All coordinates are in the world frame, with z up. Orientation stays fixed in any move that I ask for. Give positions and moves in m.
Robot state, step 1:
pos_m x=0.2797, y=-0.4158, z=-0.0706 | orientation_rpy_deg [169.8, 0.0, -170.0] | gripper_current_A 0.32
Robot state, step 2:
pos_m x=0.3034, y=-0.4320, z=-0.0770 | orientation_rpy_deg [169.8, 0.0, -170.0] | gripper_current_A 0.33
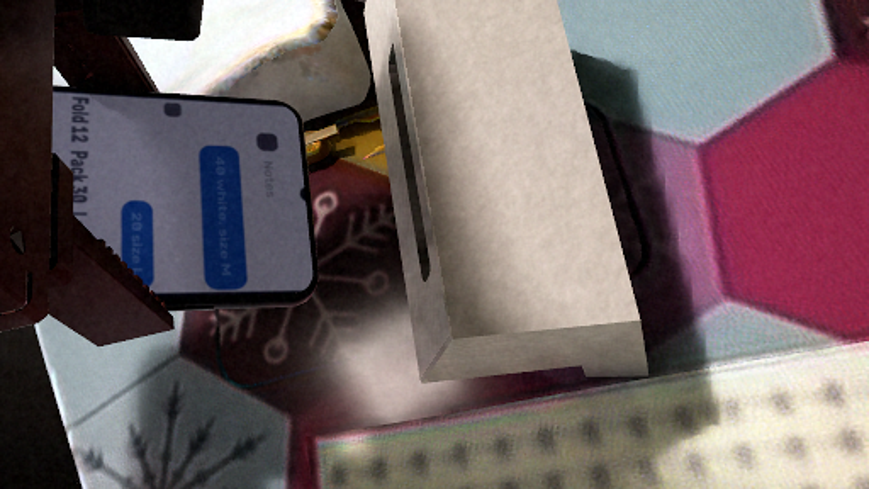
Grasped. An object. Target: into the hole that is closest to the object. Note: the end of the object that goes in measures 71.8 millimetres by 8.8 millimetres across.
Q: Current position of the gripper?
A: x=0.3034, y=-0.4320, z=-0.0770
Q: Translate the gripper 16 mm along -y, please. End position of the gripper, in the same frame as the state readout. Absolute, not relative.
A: x=0.3034, y=-0.4480, z=-0.0770
